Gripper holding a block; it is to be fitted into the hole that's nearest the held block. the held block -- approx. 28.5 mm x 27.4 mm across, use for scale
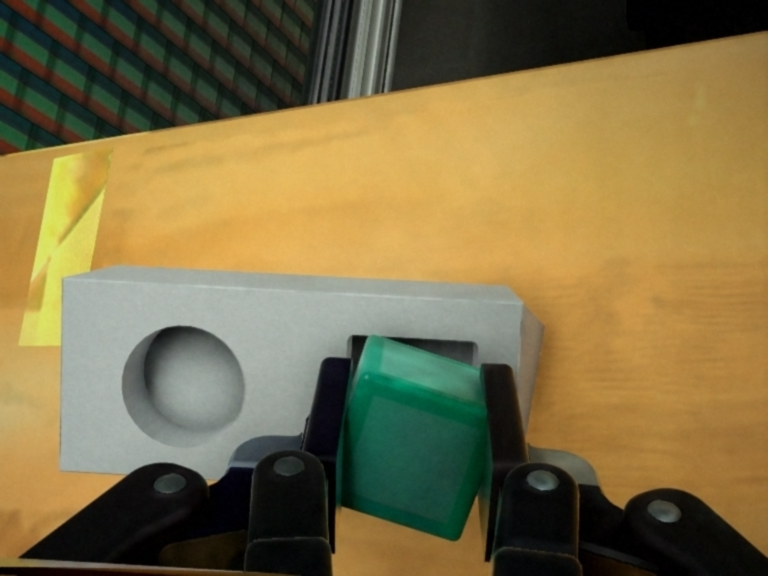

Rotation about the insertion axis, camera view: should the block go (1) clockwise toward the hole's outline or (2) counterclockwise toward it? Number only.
2
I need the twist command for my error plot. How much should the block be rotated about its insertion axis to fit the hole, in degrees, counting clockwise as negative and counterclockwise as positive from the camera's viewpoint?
15°
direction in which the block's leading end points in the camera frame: [0.03, -0.21, 0.98]
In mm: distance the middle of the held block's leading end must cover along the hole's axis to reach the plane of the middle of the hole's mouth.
Unclear from nearly end-on: roughly 0 to 15 mm. A side view would help.
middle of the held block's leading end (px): [411, 408]
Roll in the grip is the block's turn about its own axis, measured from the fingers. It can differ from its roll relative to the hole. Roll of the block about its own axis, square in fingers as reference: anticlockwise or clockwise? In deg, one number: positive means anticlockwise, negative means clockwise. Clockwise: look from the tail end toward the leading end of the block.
-15
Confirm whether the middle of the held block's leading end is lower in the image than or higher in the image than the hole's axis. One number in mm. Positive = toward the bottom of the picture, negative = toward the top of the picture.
-0.1
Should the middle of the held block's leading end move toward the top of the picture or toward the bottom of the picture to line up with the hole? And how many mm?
down, 0.1 mm
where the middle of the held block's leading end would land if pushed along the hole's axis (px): [411, 399]
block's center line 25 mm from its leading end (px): [411, 451]
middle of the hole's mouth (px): [409, 400]
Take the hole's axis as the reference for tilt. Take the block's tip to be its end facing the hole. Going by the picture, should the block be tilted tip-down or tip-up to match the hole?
tip-down
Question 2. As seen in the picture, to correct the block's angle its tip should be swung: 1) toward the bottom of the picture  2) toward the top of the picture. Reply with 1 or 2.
1
